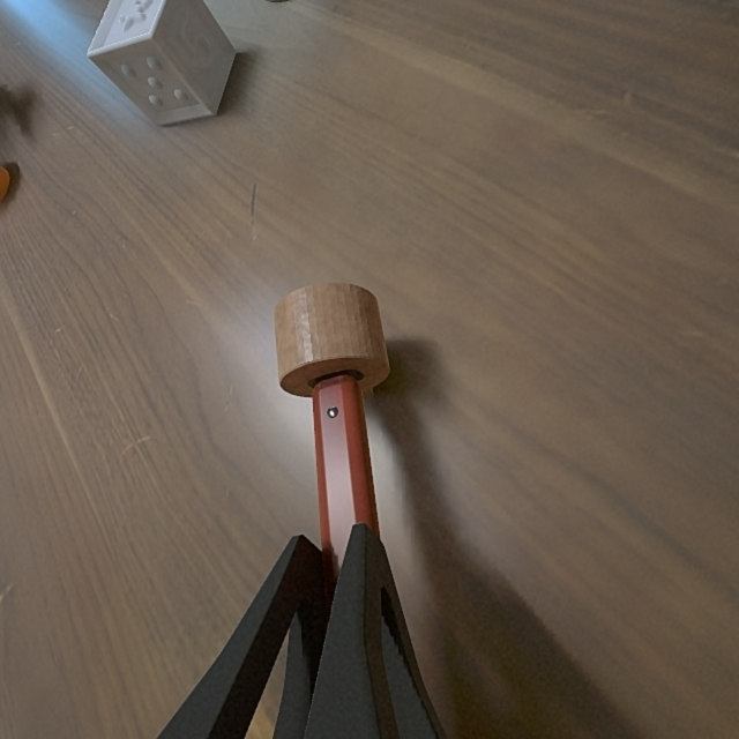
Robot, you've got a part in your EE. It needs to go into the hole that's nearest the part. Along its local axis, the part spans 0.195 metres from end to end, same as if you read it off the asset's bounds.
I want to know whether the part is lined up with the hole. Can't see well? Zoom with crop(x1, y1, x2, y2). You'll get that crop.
crop(210, 310, 500, 600)
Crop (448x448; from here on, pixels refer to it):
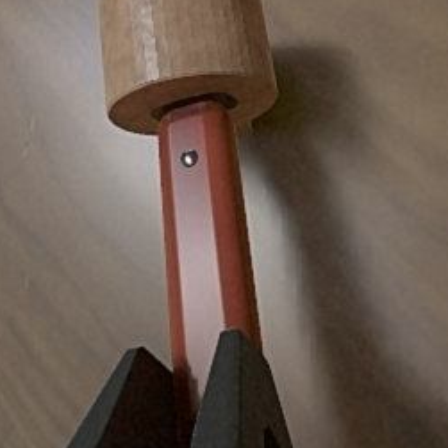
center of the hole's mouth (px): (193, 108)
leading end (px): (194, 109)
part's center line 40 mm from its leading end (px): (211, 286)
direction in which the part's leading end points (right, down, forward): [-0.12, -0.88, 0.46]
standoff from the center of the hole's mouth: 1.1 mm
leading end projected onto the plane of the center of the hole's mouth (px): (194, 104)
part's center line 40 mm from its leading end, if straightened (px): (218, 288)
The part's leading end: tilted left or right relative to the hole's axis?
right
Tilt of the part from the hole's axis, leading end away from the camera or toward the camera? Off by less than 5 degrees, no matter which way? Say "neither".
away
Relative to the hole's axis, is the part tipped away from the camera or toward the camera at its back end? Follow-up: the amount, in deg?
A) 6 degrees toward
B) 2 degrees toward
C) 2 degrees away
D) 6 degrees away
A
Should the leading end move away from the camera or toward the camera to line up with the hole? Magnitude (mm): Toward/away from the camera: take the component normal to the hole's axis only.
away, 2.3 mm
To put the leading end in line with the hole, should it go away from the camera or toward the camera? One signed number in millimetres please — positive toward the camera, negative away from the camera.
-2.3
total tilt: 7 degrees
